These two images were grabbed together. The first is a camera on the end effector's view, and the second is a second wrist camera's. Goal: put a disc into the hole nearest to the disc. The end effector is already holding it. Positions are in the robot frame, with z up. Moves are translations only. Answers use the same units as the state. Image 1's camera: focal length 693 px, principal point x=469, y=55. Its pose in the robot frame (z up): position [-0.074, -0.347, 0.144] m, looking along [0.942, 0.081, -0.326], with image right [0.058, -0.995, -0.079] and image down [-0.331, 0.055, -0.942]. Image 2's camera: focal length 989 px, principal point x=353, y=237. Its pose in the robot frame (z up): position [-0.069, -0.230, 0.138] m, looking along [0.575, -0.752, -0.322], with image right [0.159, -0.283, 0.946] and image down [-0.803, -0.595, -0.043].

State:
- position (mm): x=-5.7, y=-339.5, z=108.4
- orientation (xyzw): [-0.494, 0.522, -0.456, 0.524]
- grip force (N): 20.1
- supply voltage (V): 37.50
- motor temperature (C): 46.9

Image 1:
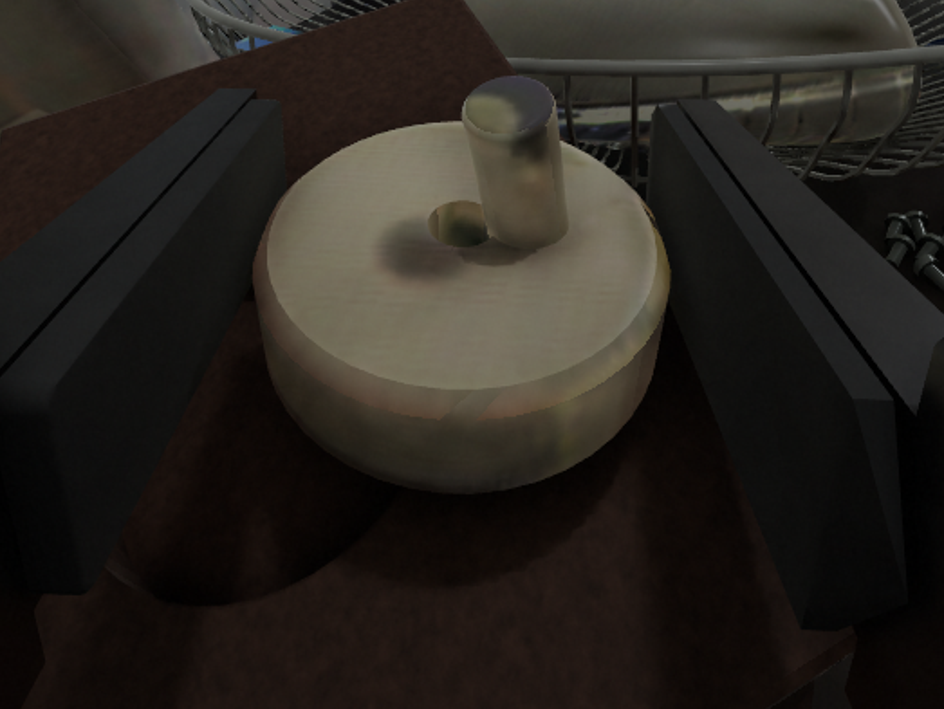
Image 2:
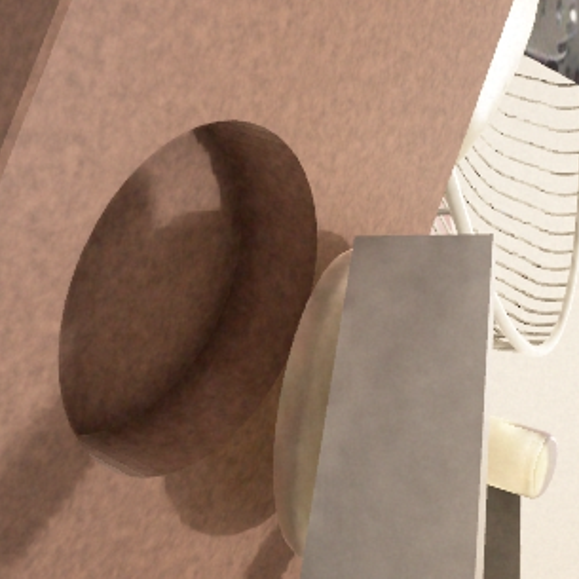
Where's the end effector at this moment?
x=-5.7, y=-339.5, z=108.4

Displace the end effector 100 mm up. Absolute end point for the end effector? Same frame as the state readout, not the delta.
x=-5.7, y=-339.5, z=208.4
